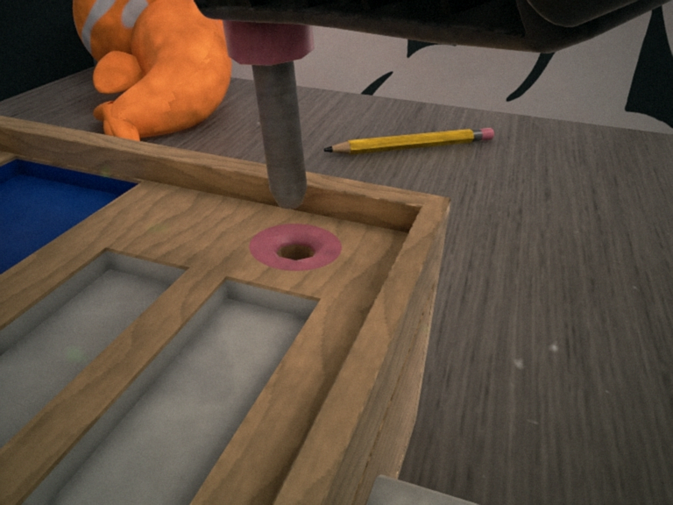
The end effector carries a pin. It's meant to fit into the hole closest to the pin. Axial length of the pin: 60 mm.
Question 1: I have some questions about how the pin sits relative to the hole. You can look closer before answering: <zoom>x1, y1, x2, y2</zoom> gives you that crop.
<zoom>120, 40, 450, 370</zoom>
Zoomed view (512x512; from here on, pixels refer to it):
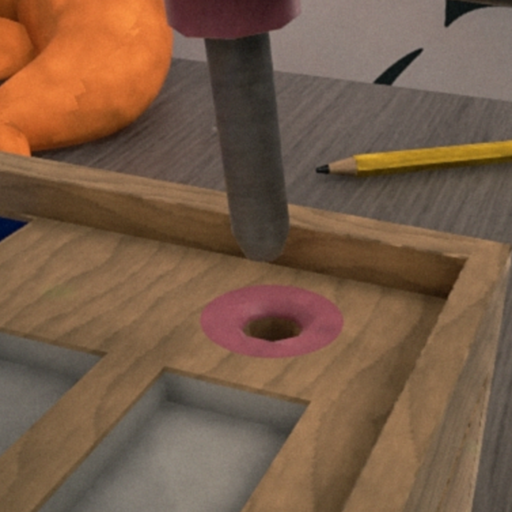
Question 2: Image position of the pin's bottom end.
(264, 254)
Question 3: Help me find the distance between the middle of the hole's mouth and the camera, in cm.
14.6 cm
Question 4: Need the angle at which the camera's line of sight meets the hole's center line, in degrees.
59 degrees
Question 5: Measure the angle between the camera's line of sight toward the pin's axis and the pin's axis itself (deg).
62 degrees
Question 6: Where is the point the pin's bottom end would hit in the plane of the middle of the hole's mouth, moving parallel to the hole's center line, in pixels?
(263, 344)
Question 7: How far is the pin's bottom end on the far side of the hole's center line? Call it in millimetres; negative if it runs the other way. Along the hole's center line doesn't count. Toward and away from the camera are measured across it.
-7.3
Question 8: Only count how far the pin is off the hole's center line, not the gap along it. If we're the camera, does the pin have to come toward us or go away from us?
away from us
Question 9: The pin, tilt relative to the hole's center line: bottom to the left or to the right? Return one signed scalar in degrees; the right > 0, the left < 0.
7
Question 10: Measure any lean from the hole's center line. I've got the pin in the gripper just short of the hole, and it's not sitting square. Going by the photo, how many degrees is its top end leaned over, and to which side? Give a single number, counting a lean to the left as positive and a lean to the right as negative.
7°
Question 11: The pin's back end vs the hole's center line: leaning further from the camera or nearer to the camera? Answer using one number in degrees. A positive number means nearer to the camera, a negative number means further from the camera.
1
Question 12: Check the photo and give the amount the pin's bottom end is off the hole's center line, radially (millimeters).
7.4 mm
